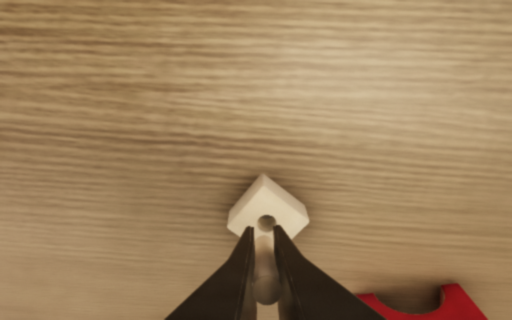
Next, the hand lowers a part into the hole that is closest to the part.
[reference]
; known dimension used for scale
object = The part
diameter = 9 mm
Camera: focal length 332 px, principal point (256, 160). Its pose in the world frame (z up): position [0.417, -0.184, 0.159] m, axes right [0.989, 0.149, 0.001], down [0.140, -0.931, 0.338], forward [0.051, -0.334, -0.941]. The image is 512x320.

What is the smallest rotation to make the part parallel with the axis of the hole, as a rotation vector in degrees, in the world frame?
[19, 3, 0]
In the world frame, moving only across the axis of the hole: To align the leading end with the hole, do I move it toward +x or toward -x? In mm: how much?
+x, 1.8 mm
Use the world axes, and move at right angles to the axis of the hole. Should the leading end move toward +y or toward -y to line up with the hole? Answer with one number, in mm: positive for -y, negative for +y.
-0.6
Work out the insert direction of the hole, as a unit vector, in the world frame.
[0.00, 0.00, -1.00]
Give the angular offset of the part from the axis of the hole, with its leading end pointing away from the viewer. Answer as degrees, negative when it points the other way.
18.8
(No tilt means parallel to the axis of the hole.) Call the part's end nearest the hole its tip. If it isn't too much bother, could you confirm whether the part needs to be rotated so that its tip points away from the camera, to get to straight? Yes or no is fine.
No
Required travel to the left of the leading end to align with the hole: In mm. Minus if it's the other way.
-1.8
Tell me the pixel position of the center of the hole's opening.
(266, 224)
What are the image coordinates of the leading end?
(263, 245)
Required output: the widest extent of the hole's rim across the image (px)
19 px
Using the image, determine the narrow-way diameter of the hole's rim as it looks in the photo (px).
17 px
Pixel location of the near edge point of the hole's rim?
(266, 215)
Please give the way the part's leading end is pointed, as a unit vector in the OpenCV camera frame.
[0.01, -0.02, 1.00]
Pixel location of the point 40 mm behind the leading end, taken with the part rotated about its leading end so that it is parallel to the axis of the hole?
(266, 316)
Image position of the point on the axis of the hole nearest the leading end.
(268, 244)
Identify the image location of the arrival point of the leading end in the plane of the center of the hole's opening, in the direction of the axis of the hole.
(263, 224)
